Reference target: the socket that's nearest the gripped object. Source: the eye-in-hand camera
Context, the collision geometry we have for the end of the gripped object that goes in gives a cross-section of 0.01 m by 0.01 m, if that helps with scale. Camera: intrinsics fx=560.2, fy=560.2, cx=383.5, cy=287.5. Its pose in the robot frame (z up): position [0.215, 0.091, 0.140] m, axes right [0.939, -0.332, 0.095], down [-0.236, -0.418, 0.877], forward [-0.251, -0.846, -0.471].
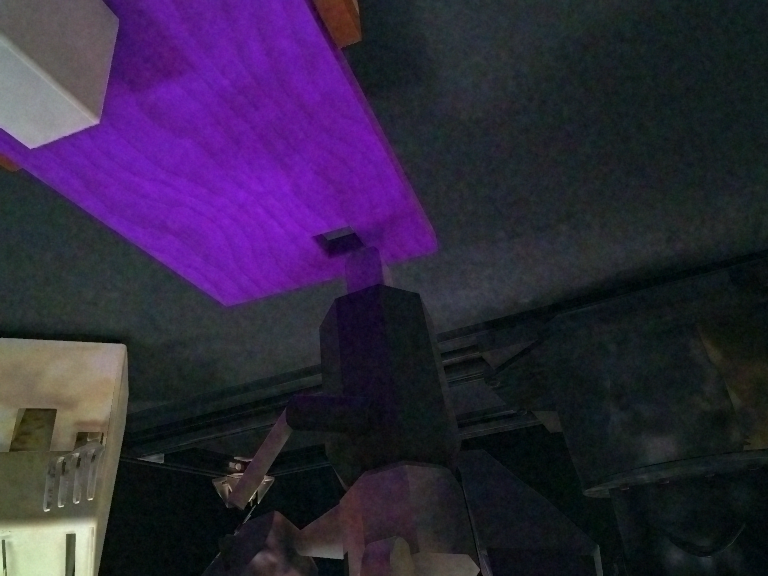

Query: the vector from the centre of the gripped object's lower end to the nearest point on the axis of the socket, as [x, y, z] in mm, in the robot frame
[-7.1, 2.1, 0.0]
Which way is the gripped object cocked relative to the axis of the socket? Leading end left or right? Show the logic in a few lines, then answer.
Leading end at (366, 258)
50 mm back along its center line: (389, 413)
If it were straight, that would be at (383, 439)
The difference has a component of 6.2 px right
At about 4.44 px/mm, that's 6.2 / 4.44 = 1.4 mm
Its rear end leans asin(1.4 / 50) = 2° that way, so its leading end points left
=> Left
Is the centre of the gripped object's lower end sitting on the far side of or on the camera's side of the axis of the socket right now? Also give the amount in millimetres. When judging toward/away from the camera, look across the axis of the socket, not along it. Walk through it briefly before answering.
Leading end at (366, 258), socket at (338, 243)
Gap along the axis ≈ 6.0 mm
Pushed straight in, it lands at (364, 240)
Its miss has a component of 0.8 px towards the camera
Scale that way ≈ 1.94 px/mm
Offset = 0.8 / 1.94 = 0.4 mm
=> Camera's side, 0.4 mm
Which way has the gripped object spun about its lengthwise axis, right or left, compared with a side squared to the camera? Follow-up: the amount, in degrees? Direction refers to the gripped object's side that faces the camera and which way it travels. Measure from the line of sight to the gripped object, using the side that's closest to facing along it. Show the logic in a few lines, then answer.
Across its leading end, its midline runs from (353, 263) to (380, 253)
Square to the camera, that would run from (352, 260) to (381, 256)
So it's rolled about 15° left
=> Left, 15°
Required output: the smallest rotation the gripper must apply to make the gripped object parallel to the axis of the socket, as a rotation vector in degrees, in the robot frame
[15, -7, 0]
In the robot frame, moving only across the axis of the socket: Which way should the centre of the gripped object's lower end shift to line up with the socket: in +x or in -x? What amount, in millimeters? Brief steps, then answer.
Move right ≈ -7.4 mm, along [0.94, -0.34, 0.00]
Move away from the camera ≈ 0.4 mm, along [-0.34, -0.94, 0.00]
x: -7.4 × 0.94 + 0.4 × -0.34 = -7.1 mm
=> -x, 7.1 mm
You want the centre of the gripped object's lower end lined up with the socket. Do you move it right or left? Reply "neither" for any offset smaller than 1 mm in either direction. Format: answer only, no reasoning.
Left
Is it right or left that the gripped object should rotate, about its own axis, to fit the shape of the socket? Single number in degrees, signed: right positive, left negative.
-1
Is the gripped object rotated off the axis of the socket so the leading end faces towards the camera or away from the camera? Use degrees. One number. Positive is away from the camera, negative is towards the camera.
16
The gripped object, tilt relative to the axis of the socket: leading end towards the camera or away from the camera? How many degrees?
Away, 16°
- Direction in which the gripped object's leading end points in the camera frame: [-0.12, -0.71, 0.70]
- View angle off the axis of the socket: 57°
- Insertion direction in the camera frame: [-0.09, -0.88, 0.47]
